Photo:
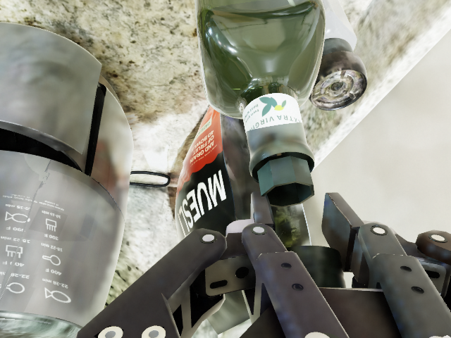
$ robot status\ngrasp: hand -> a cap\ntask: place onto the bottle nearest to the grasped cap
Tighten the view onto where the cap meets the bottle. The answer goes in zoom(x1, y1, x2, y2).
zoom(230, 160, 360, 290)
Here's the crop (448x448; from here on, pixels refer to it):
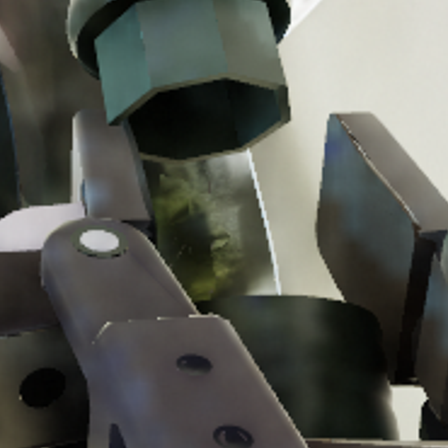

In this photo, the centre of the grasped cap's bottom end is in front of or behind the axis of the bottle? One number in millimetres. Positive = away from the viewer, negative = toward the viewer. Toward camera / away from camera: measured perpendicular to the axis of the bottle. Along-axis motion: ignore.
+4.2

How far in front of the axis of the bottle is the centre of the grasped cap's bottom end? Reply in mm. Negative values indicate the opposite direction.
-4.2

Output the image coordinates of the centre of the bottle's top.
(201, 121)

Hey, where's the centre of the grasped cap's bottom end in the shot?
(251, 333)

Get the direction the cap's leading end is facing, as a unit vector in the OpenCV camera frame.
[0.01, -0.86, 0.51]

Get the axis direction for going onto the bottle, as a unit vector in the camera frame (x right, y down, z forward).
[-0.09, -0.83, 0.55]

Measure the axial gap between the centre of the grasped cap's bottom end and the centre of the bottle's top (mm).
28.4

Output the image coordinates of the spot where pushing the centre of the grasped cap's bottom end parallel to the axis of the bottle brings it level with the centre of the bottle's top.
(208, 134)

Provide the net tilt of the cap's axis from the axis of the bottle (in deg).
6
